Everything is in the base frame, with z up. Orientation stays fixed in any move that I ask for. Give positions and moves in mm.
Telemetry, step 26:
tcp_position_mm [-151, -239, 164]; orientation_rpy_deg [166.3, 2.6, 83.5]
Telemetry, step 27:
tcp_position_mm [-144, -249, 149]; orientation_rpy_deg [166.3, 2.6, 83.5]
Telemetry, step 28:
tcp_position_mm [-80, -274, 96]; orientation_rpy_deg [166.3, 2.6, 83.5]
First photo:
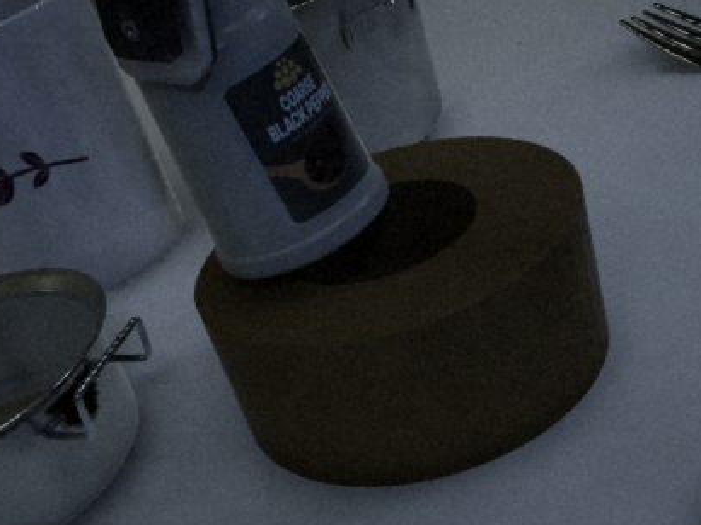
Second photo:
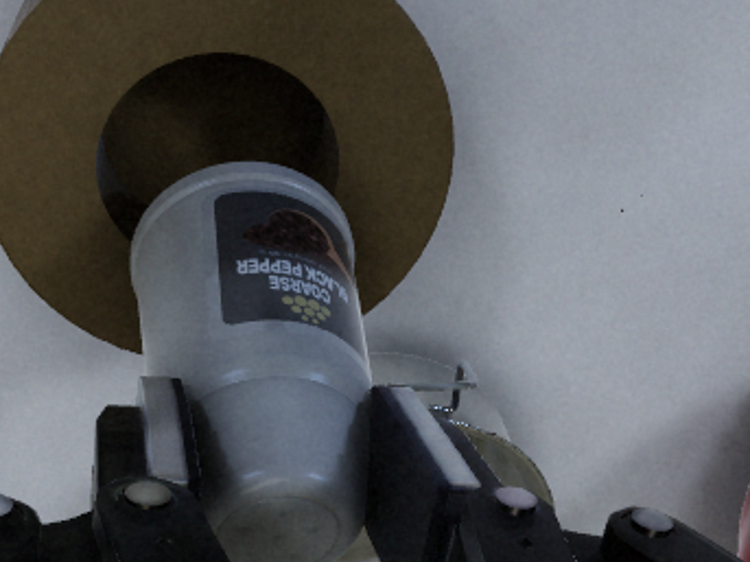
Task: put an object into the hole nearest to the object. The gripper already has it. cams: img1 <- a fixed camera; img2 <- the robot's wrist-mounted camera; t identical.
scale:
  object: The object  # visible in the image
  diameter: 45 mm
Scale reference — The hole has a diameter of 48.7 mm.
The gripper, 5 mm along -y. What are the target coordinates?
[-80, -279, 96]
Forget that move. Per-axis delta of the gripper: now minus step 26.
[71, -35, -68]
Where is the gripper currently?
[-80, -274, 96]
